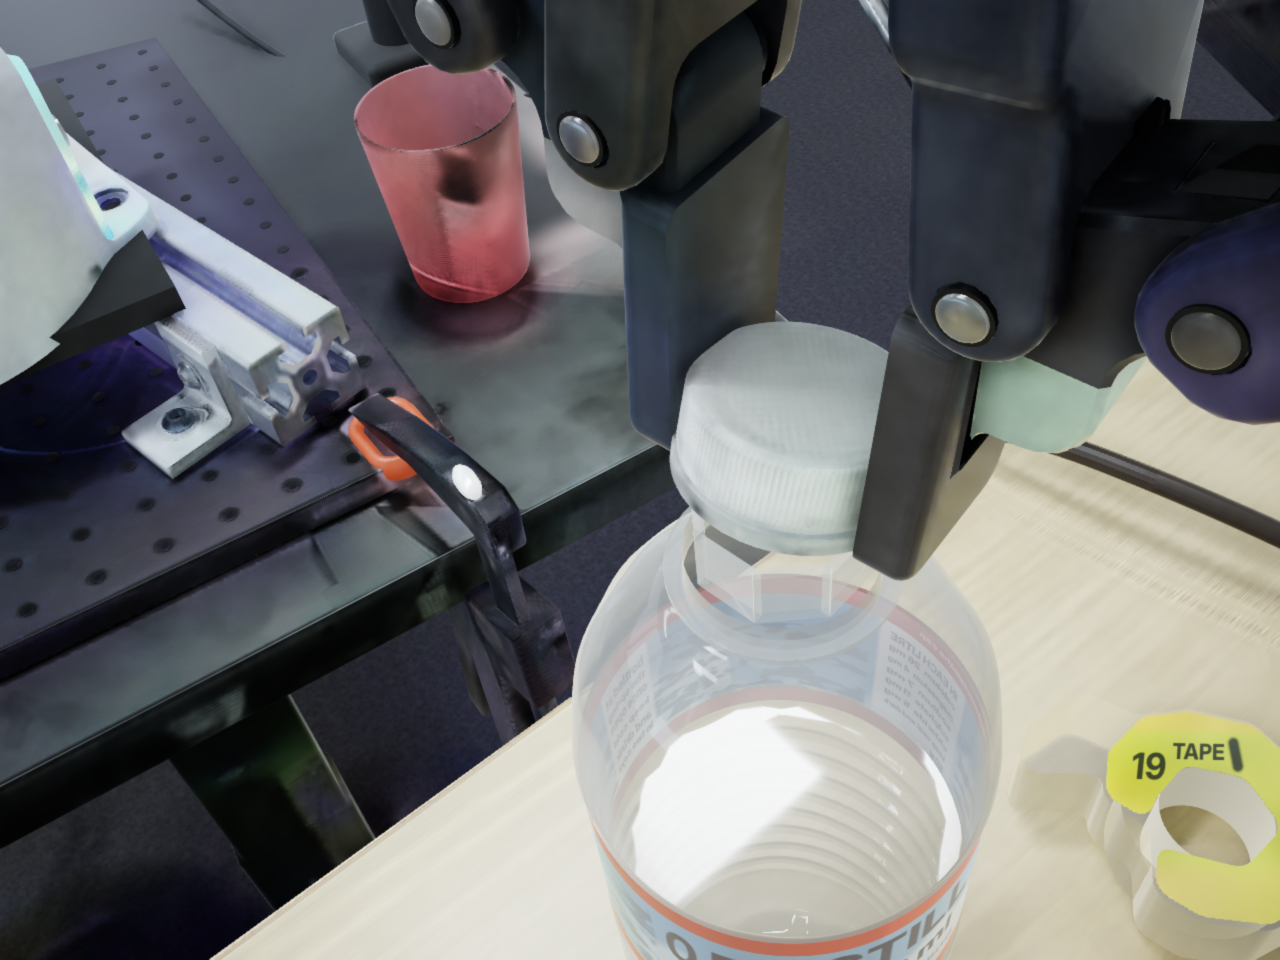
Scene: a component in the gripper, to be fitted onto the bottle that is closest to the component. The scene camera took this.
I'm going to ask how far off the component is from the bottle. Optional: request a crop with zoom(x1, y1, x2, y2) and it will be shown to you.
zoom(600, 310, 930, 640)
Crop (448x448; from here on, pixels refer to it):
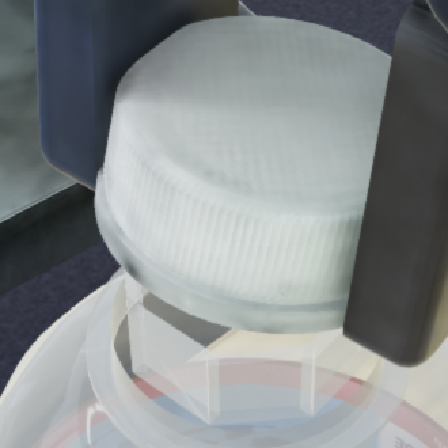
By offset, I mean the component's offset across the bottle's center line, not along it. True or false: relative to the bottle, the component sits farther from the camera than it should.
True
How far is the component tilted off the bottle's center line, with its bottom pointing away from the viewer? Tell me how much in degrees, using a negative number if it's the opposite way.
-7
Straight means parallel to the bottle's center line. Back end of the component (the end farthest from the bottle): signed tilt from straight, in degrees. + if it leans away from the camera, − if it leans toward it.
7°
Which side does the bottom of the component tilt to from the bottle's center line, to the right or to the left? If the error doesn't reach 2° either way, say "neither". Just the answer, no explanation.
left
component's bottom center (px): (258, 217)
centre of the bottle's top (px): (247, 264)
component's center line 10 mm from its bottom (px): (278, 127)
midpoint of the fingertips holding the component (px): (283, 194)
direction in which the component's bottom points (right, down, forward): [-0.08, 0.74, 0.67]
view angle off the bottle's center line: 41°
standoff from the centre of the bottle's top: 5 mm
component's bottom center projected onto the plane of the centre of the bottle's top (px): (258, 252)
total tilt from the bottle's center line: 11°
